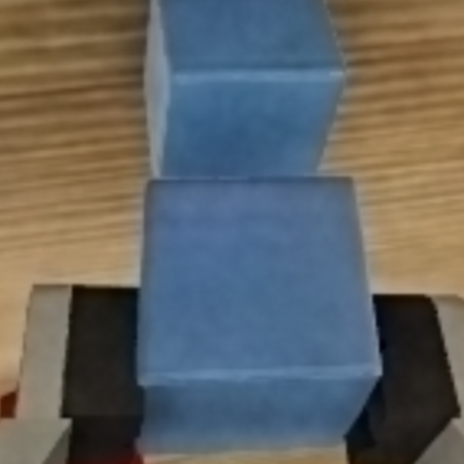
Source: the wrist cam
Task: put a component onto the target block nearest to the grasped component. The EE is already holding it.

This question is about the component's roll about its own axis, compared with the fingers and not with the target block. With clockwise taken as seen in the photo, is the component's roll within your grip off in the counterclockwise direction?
Yes

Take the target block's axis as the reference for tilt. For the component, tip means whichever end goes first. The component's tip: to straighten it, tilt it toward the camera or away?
Away, by 4°.

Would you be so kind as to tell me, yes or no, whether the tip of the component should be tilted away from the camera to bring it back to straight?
Yes

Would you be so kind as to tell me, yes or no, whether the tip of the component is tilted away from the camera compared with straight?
No

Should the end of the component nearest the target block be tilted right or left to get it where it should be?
left

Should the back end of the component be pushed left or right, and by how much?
Right, 7°

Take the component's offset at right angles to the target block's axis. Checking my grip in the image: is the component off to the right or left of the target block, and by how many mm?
Left, 3.4 mm

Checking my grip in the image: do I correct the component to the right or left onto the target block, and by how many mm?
Right, 3.4 mm

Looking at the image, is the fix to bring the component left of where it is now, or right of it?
The fix is to bring it right.

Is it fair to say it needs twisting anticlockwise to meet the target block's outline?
No
